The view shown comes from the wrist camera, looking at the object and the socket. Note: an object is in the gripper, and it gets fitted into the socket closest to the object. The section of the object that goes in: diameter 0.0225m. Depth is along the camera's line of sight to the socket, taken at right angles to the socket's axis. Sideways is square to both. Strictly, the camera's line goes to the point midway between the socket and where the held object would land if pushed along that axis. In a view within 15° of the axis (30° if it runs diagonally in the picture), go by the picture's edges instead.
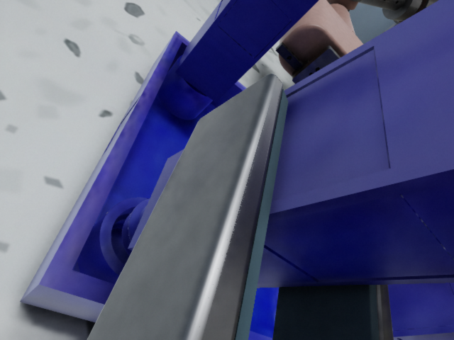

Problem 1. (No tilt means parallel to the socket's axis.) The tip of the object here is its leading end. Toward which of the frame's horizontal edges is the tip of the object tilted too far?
Toward the top edge
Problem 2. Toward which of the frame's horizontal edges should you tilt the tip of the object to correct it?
Toward the bottom edge
